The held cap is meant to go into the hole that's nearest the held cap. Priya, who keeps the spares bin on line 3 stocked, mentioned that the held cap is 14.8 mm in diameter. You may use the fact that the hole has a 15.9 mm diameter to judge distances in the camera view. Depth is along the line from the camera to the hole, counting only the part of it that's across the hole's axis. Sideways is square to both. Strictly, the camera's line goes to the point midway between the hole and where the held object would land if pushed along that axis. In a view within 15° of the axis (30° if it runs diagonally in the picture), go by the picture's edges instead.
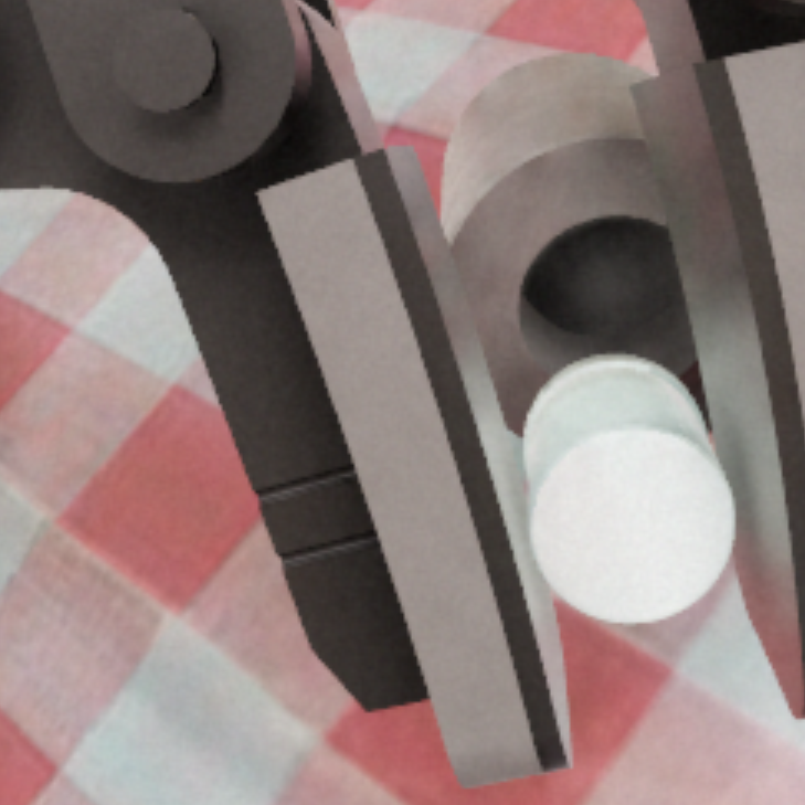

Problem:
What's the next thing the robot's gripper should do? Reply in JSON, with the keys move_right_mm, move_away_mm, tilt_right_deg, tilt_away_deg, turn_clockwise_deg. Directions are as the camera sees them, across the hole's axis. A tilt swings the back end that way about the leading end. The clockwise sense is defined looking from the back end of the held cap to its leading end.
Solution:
{"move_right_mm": 2.8, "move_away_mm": -9.4, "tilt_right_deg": -1, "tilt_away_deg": 16, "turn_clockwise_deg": 0}
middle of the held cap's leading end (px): (614, 443)
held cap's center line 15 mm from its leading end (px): (629, 508)
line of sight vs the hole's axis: 26°
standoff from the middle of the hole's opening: 4.0 mm
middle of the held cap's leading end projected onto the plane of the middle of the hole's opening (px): (609, 418)
